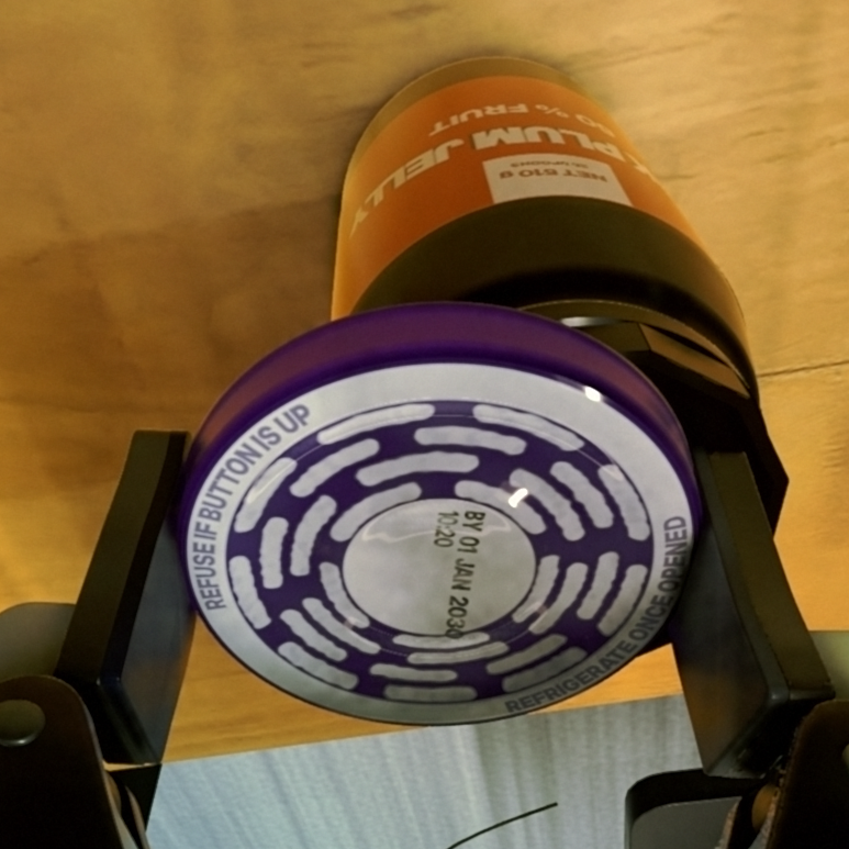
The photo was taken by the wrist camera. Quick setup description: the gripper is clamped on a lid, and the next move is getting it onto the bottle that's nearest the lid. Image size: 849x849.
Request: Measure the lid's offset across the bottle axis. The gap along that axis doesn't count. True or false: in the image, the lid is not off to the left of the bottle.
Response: False

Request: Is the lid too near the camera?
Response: Yes

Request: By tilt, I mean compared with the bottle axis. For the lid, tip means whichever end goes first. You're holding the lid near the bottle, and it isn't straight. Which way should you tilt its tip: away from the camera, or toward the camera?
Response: away

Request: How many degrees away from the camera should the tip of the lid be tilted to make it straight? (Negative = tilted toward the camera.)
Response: 2°

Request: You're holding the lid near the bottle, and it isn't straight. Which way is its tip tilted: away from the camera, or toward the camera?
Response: toward
